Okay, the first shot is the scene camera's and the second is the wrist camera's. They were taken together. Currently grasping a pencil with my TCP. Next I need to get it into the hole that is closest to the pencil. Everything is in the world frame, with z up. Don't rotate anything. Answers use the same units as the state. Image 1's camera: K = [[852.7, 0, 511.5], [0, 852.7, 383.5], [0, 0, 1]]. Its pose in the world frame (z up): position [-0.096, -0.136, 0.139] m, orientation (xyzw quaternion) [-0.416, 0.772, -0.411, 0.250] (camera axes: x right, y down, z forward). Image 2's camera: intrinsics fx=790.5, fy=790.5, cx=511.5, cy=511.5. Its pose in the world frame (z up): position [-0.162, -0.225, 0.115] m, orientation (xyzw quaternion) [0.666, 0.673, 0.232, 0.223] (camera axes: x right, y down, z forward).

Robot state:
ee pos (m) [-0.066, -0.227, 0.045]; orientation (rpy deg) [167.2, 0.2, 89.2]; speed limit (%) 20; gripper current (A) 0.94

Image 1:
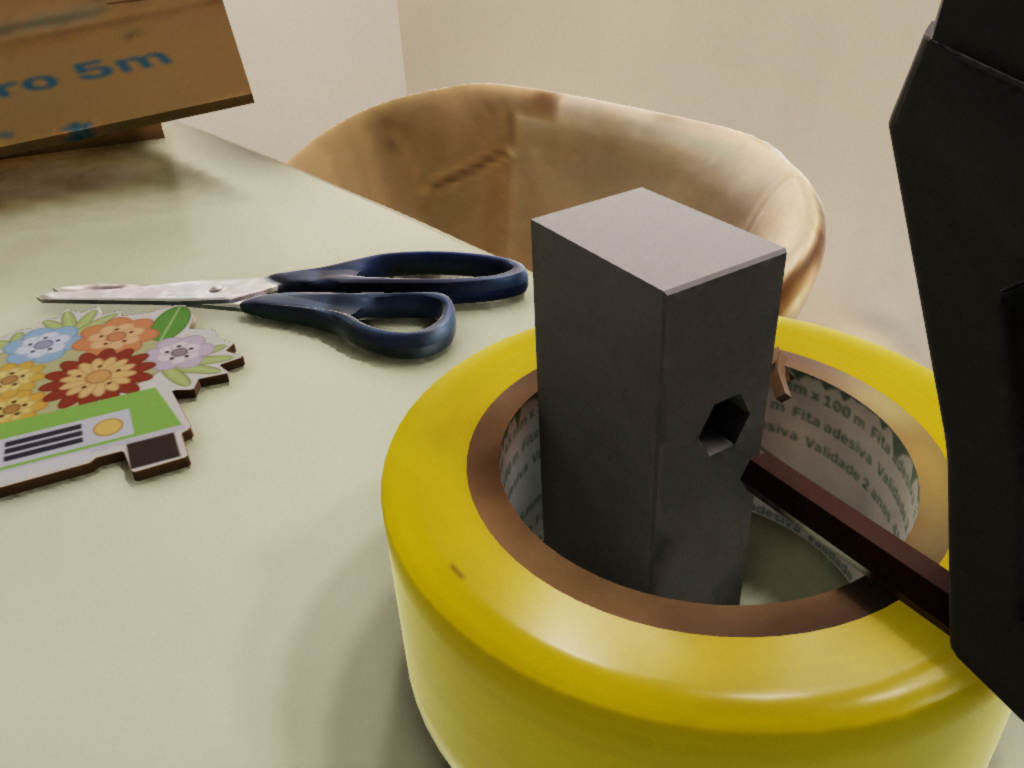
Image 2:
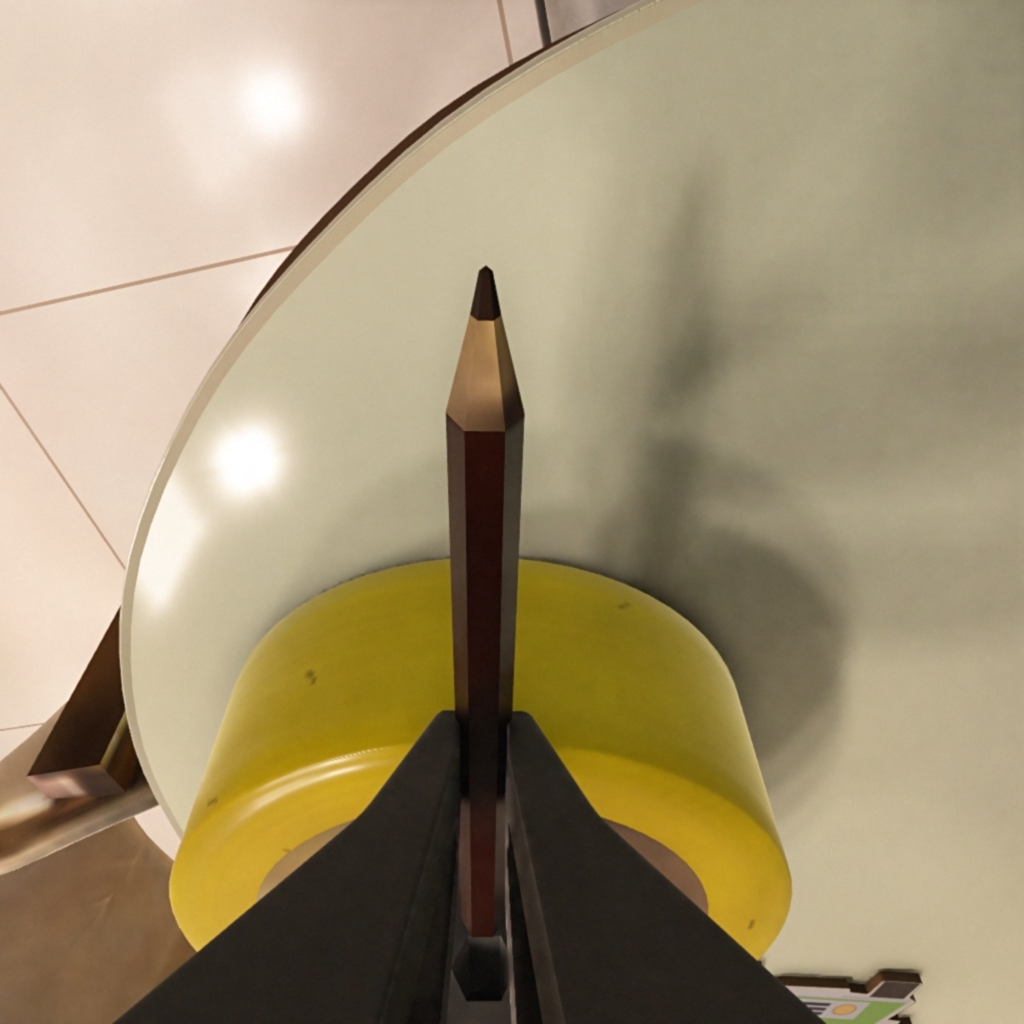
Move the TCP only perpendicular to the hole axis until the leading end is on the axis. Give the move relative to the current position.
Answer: [0.000, 0.000, 0.005]
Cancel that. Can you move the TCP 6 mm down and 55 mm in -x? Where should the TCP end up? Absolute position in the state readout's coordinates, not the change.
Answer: [-0.121, -0.227, 0.039]
